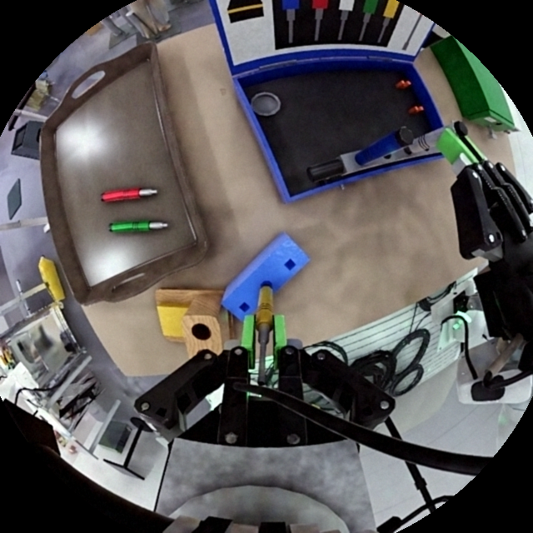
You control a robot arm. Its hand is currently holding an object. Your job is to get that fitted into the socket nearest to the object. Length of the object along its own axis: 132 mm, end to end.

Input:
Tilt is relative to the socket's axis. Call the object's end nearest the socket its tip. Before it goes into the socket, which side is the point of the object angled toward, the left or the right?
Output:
It's angled toward the right.
